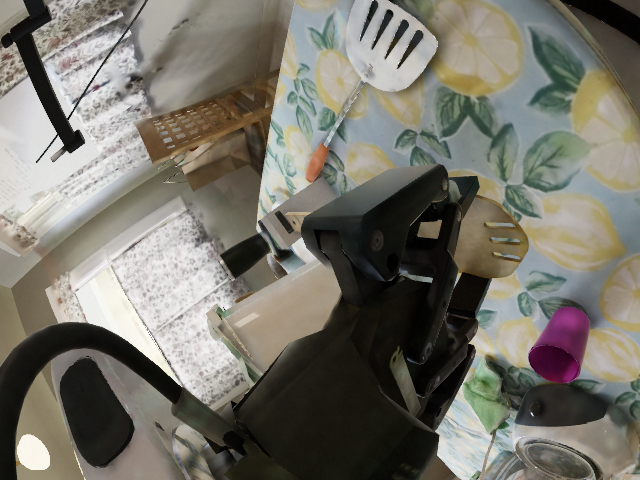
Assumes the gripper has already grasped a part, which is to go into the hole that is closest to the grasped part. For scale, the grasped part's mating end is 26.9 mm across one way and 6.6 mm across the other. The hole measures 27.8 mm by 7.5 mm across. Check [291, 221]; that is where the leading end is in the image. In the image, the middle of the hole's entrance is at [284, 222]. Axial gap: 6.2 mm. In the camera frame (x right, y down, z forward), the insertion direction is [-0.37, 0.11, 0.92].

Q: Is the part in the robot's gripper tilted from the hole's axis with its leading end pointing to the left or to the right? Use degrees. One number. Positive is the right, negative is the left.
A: -11
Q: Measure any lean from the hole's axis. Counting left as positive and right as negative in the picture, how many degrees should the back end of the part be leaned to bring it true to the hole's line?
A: 11°
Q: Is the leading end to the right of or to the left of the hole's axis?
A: Right
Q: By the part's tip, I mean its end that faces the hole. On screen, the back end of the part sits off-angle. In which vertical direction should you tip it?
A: Up
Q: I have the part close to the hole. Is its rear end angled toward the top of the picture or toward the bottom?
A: Bottom
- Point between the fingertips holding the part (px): [475, 227]
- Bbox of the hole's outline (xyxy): [276, 212, 292, 231]
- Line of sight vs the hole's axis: 18 degrees
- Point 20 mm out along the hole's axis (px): [288, 219]
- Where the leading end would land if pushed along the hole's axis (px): [290, 222]
